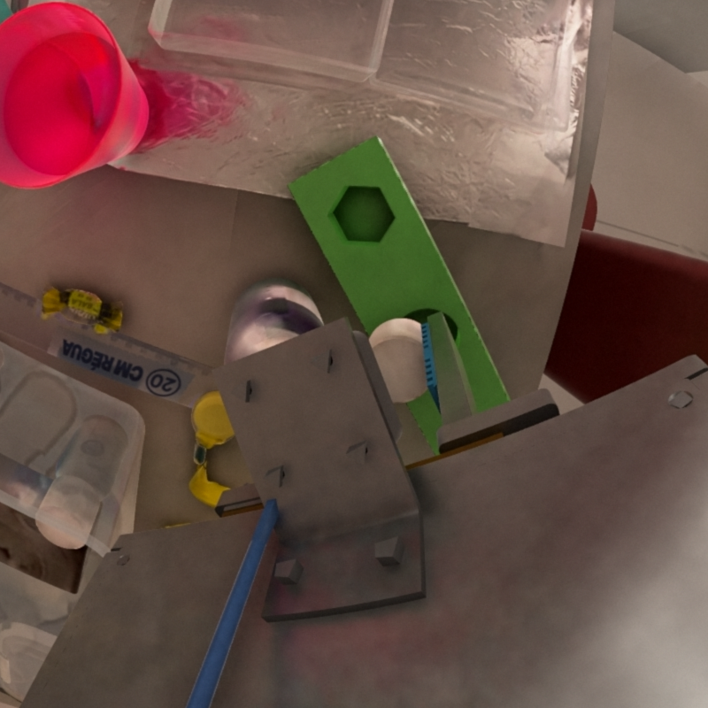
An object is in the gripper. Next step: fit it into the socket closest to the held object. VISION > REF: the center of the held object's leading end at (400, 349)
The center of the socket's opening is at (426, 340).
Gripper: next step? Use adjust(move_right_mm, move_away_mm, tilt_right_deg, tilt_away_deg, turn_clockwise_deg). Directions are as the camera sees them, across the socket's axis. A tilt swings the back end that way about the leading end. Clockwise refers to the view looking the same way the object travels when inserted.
adjust(10.6, 3.6, 1, 2, 0)
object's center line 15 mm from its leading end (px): (398, 363)
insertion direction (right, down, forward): [0.11, -0.23, 0.97]
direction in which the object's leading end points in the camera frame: [0.12, -0.20, 0.97]
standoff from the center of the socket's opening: 23 mm
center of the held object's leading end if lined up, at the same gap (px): (426, 359)
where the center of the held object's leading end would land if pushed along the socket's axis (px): (403, 331)
